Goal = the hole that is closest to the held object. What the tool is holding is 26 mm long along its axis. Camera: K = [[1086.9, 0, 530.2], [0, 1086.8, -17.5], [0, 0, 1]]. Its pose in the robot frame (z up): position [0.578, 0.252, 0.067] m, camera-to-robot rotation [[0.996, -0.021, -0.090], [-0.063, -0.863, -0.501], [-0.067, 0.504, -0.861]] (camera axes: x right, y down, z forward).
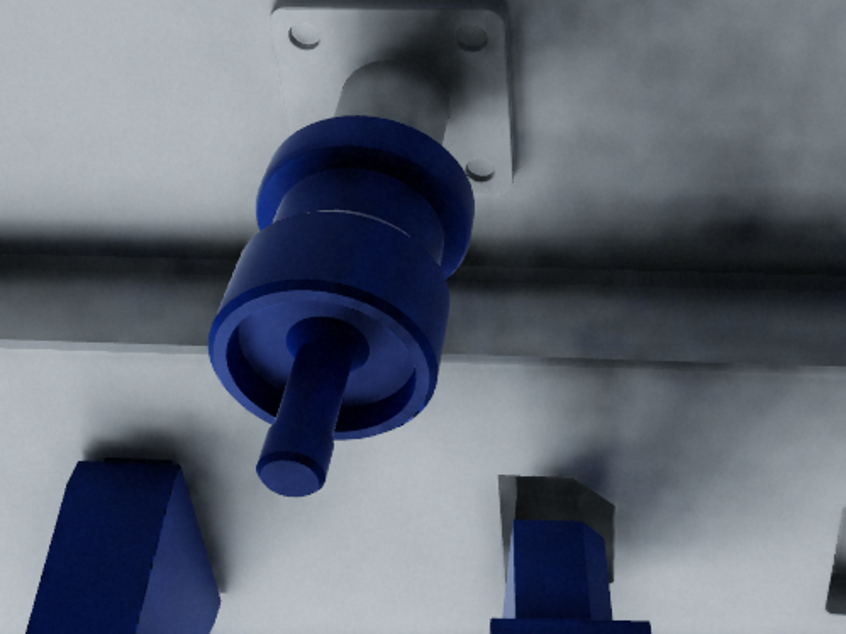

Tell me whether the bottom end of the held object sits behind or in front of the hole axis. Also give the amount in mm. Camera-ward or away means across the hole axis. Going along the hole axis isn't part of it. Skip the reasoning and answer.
behind, 0.6 mm
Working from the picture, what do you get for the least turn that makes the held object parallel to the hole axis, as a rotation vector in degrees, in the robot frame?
[4, -6, 0]
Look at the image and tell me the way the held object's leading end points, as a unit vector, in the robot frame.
[-0.11, -0.08, -0.99]
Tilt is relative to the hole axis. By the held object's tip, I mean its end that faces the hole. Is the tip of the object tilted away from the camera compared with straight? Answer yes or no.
yes
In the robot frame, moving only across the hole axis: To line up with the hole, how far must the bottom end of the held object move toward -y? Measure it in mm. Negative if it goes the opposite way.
-0.6
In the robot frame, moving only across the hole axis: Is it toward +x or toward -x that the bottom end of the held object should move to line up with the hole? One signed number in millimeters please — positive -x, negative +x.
-0.1
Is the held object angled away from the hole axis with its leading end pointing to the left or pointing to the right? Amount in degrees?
left, 6 degrees
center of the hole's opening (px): (553, 541)
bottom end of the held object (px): (551, 585)
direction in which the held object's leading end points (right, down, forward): [-0.03, -0.43, 0.90]
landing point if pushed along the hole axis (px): (553, 546)
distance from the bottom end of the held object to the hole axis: 0.6 mm
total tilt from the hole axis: 8 degrees
